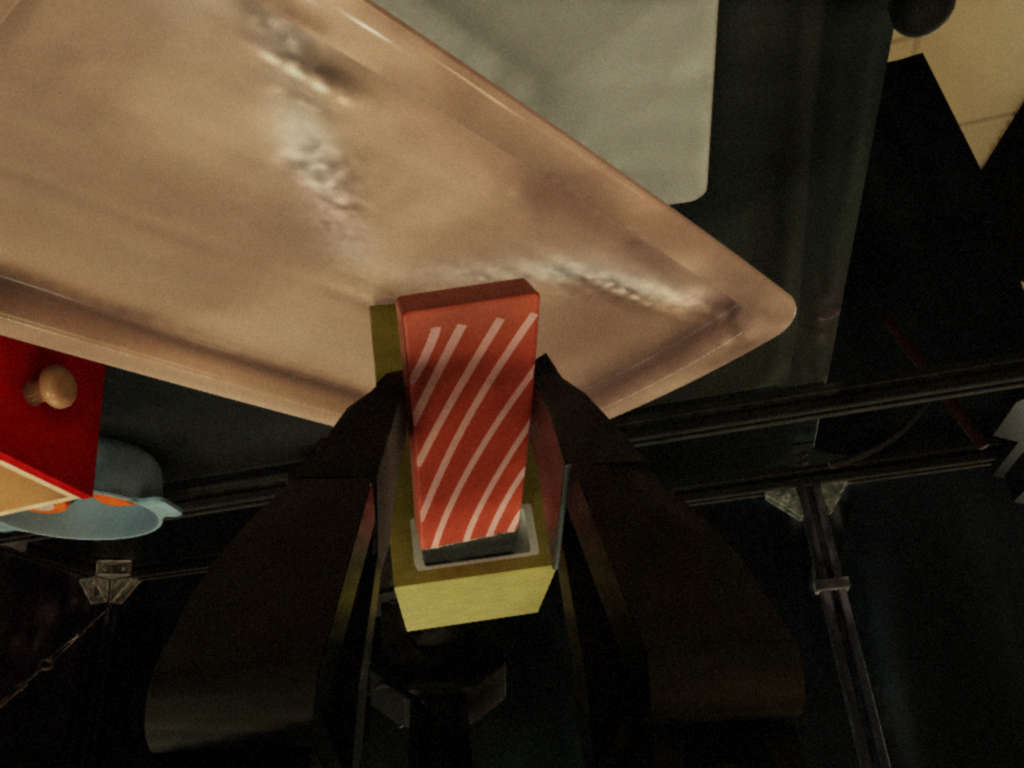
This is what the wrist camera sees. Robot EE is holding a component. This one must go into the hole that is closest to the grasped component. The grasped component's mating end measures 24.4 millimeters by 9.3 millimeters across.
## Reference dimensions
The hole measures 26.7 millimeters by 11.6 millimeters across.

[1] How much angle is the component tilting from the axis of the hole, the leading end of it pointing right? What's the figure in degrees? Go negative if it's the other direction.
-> +1
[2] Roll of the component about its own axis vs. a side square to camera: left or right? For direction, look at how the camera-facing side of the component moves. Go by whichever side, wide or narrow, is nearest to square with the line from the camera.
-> Right
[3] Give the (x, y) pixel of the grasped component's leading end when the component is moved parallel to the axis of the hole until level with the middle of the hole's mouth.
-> [466, 530]
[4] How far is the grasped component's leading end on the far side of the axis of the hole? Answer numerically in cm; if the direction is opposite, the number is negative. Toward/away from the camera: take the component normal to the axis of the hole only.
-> +0.2
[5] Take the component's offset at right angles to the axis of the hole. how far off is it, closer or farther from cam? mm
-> farther, 2 mm
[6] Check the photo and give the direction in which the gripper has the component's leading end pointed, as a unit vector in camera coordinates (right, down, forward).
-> [-0.05, 0.65, 0.76]
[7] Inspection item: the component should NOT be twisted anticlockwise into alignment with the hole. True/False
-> True
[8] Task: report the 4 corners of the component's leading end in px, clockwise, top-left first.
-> [414, 521], [509, 502], [518, 531], [421, 552]
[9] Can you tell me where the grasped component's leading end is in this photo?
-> [466, 526]
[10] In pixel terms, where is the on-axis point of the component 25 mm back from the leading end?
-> [466, 468]
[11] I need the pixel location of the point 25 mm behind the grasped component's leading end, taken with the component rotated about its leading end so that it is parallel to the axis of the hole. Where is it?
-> [467, 491]
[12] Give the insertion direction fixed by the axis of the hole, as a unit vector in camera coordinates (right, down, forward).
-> [-0.06, 0.46, 0.88]
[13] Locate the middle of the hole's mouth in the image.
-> [474, 536]
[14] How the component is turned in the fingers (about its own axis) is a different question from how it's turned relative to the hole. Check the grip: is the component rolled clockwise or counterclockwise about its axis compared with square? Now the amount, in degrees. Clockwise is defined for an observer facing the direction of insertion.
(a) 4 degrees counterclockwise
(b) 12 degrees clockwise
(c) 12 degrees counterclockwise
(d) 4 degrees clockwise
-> c
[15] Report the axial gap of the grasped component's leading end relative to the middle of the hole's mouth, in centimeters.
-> 0.3
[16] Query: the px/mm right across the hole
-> 4.0
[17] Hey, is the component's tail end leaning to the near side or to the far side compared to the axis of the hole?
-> Far side
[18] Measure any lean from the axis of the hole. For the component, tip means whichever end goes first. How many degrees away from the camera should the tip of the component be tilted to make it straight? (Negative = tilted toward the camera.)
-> 13°
